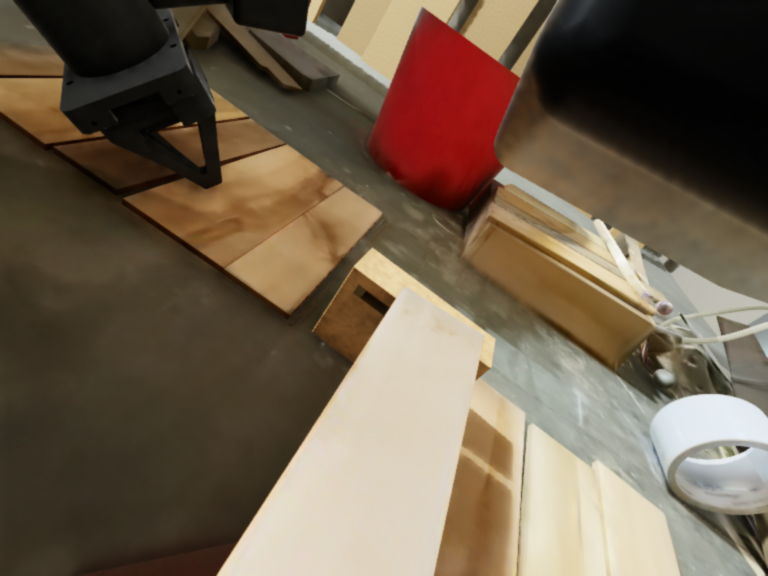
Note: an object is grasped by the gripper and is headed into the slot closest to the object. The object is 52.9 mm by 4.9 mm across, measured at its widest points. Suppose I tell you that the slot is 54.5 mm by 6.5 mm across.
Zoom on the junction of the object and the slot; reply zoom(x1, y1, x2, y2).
zoom(260, 146, 690, 576)
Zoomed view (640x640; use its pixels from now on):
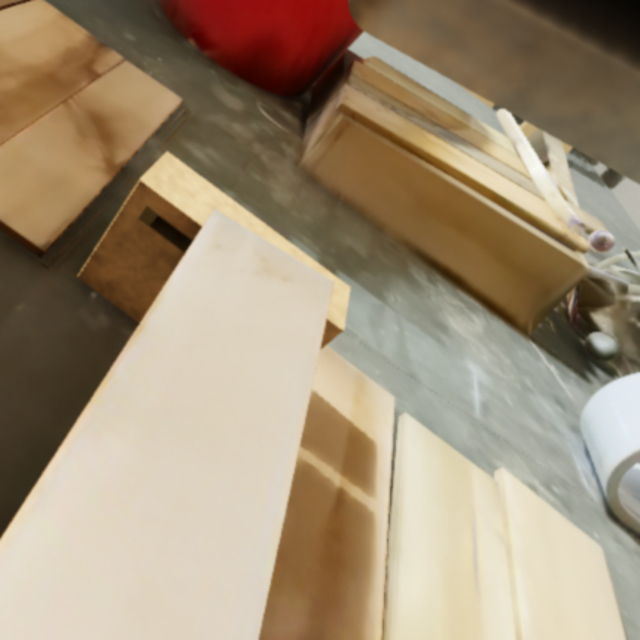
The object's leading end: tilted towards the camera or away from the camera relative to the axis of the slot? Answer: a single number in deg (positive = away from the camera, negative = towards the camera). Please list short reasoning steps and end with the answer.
Leading end at [271, 248]
50 mm back along its center line: [239, 328]
If it were straight, that would be at [238, 330]
The difference has a component of 2.3 px towards the camera
At about 2.49 px/mm, that's 2.3 / 2.49 = 0.9 mm
Its rear end leans asin(0.9 / 50) = 1° that way, so its leading end points away from the camera
Final answer: 1
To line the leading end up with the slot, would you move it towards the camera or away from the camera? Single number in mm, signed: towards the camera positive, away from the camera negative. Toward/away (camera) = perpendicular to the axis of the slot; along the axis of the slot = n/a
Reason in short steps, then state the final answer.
Leading end at [271, 248], slot at [207, 260]
Gap along the axis ≈ 1.7 mm
Pushed straight in, it lands at [271, 246]
Its miss has a component of 41.0 px towards the camera
Scale that way ≈ 2.09 px/mm
Offset = 41.0 / 2.09 = 19.6 mm
Final answer: -19.6
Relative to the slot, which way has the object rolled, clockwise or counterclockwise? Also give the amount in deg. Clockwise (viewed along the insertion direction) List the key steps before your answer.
Across its leading end, its midline runs from [211, 212] to [331, 285]
Matched to the slot, that would run from [215, 207] to [326, 290]
So it's rolled about 7° counterclockwise
Final answer: 7° counterclockwise
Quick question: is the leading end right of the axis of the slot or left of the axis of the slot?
right
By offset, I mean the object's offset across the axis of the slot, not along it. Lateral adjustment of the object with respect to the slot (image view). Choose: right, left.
Left
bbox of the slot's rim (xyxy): [149, 215, 265, 304]
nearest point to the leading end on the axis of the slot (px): [205, 262]
